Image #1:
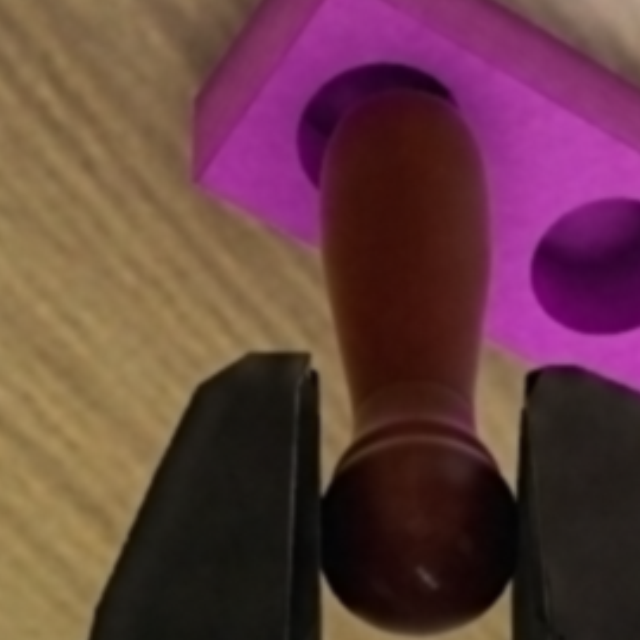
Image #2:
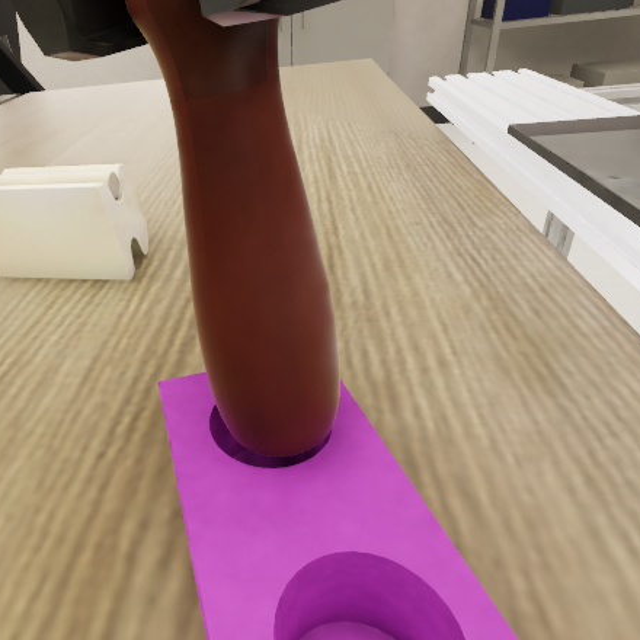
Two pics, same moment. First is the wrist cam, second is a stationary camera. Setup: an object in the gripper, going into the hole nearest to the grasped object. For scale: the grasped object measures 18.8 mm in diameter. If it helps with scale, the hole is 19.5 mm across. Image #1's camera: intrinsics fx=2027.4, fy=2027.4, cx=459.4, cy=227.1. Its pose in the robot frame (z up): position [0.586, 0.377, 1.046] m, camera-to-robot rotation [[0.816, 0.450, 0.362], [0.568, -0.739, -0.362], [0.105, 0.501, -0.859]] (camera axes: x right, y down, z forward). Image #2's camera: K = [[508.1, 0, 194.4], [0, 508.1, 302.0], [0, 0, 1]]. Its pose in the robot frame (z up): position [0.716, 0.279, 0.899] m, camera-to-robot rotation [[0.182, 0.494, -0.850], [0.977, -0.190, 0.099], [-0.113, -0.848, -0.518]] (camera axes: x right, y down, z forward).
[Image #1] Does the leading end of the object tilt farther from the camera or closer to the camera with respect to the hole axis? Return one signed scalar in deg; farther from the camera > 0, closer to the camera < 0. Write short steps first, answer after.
Leading end at (402, 147)
50 mm back along its center line: (414, 435)
If it were straight, that would be at (446, 399)
The difference has a component of 32.1 px farther from the camera
At about 8.73 px/mm, that's 32.1 / 8.73 = 3.7 mm
Its back end leans asin(3.7 / 50) = 4° that way, so its leading end points closer to the camera
Answer: -4
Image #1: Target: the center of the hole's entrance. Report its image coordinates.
(381, 139)
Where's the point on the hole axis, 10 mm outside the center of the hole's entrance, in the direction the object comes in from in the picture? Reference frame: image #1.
(387, 181)
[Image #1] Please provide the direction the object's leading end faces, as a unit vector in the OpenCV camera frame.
[-0.05, -0.57, 0.82]
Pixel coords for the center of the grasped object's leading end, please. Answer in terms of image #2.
(280, 416)
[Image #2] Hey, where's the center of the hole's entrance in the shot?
(269, 419)
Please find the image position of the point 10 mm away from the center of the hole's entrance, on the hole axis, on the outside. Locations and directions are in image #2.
(267, 370)
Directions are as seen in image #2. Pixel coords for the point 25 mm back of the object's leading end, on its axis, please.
(257, 279)
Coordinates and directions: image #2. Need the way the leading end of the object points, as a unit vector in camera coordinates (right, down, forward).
[0.21, 0.83, 0.52]
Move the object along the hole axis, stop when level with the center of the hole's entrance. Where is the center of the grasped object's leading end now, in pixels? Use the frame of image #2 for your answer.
(281, 426)
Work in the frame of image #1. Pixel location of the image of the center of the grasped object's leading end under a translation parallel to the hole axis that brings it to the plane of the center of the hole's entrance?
(401, 139)
